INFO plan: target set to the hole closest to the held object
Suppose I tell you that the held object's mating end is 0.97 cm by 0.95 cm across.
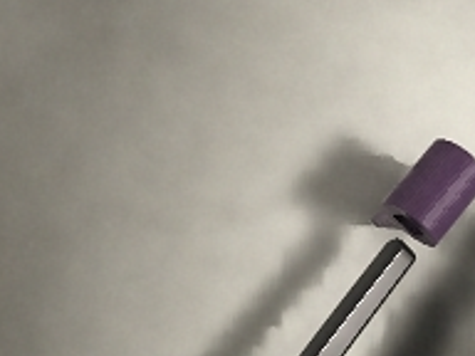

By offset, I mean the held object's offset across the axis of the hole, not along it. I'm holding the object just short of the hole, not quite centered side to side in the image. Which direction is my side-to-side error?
Rightward.
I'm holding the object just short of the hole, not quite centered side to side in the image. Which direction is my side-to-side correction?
Leftward.
